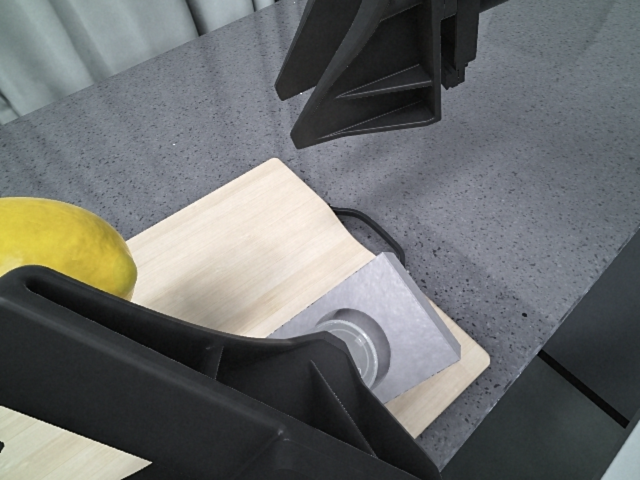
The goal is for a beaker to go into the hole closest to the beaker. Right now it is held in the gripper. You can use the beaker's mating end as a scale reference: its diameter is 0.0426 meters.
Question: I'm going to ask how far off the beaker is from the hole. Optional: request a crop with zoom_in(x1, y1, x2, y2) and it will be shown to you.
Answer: zoom_in(290, 270, 480, 460)
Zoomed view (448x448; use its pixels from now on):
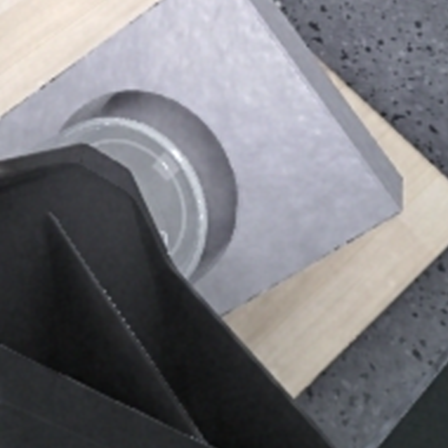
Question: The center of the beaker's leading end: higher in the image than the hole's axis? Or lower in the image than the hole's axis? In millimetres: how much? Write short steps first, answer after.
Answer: Leading end at [123, 204], hole at [137, 191]
Gap along the axis ≈ 3.4 mm
Pushed straight in, it lands at [127, 201]
Its miss has a component of 10.9 px toward the bottom of the picture
Scale that way ≈ 4.29 px/mm
Offset = 10.9 / 4.29 = 2.5 mm
Answer: lower, 2.5 mm
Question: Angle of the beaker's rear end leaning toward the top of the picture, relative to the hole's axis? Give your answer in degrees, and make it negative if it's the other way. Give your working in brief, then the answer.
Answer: Leading end at [123, 204]
10 mm back along its center line: [105, 218]
If it were straight, that would be at [109, 216]
The difference has a component of 2.7 px toward the bottom of the picture
At about 4.57 px/mm, that's 2.7 / 4.57 = 0.6 mm
Its rear end leans asin(0.6 / 10) = 3° that way, so its leading end points toward the top of the picture
Answer: -3
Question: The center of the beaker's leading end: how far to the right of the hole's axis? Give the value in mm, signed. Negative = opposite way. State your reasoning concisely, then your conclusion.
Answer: Leading end at [123, 204], hole at [137, 191]
Gap along the axis ≈ 3.4 mm
Pushed straight in, it lands at [127, 201]
Its miss has a component of 9.7 px to the left
Scale that way ≈ 4.06 px/mm
Offset = 9.7 / 4.06 = 2.4 mm
Answer: -2.4
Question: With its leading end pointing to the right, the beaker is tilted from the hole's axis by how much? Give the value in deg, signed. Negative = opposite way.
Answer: +4
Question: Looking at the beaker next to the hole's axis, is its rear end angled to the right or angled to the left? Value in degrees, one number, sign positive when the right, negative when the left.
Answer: -4
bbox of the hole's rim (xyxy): [45, 91, 236, 293]
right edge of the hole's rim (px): [238, 201]
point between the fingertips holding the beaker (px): [10, 251]
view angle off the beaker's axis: 29°
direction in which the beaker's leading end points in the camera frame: [0.44, -0.01, 0.90]
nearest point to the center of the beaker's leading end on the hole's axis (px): [133, 194]
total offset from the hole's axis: 3.5 mm
